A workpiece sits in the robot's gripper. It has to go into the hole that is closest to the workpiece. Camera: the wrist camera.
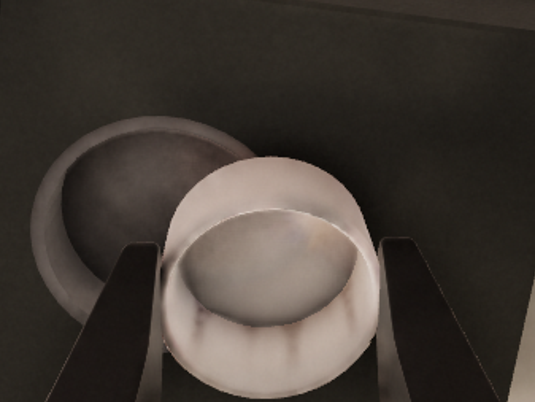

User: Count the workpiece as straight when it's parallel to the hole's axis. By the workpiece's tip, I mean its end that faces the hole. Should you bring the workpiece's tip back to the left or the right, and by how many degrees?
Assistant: The right, 6°
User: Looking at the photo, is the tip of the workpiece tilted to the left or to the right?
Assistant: To the left.
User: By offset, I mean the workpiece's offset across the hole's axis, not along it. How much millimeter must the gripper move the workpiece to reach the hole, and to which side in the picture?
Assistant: 14.2 mm to the left
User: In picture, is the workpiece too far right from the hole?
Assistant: Yes
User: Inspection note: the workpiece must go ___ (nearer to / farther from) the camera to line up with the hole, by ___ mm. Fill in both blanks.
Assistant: Farther from, 4.2 mm
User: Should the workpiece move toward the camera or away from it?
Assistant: away
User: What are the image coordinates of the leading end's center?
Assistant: (267, 243)
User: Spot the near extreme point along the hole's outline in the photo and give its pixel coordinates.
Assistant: (186, 132)
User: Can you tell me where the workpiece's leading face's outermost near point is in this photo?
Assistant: (290, 155)
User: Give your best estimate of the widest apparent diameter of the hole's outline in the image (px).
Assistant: 238
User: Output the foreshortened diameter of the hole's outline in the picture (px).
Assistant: 210
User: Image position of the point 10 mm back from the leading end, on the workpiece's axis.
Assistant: (270, 284)
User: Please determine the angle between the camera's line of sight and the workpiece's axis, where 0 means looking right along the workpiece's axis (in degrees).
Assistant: 30
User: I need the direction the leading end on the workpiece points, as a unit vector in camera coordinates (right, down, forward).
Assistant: [-0.11, -0.33, 0.94]
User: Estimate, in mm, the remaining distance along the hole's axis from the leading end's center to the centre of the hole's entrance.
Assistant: 2.7 mm
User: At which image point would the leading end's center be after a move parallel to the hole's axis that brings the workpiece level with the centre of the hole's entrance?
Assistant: (269, 234)
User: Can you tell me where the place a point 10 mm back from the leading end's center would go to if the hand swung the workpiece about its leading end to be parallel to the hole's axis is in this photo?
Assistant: (262, 282)
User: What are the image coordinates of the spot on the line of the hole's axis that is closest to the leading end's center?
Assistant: (159, 248)
